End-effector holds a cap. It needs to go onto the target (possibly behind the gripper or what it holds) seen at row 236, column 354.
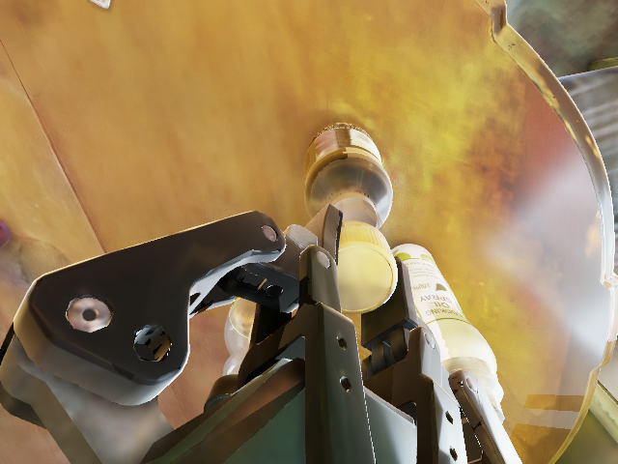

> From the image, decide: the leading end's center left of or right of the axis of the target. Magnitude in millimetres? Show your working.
Leading end at [350, 257], target at [354, 236]
Gap along the axis ≈ 15.2 mm
Pushed straight on, it lands at [348, 242]
Its miss has a component of 7.2 px left
Scale that way ≈ 2.14 px/mm
Offset = 7.2 / 2.14 = 3.4 mm
=> left, 3.4 mm
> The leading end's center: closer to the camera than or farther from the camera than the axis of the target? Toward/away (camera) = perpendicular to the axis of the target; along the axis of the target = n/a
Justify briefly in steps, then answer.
Leading end at [350, 257], target at [354, 236]
Gap along the axis ≈ 15.2 mm
Pushed straight on, it lands at [348, 242]
Its miss has a component of 5.3 px farther from the camera
Scale that way ≈ 1.94 px/mm
Offset = 5.3 / 1.94 = 2.7 mm
=> farther
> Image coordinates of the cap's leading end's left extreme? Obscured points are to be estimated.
[311, 263]
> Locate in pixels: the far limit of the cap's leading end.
[355, 290]
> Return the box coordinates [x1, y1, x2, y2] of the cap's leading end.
[311, 220, 388, 290]
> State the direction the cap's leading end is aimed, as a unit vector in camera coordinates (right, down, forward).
[0.03, -0.38, 0.93]
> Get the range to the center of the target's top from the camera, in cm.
15.7 cm
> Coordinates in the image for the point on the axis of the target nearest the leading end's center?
[356, 250]
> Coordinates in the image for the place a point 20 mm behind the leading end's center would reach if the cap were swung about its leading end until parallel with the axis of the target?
[353, 281]
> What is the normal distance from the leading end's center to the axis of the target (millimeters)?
4.3 mm
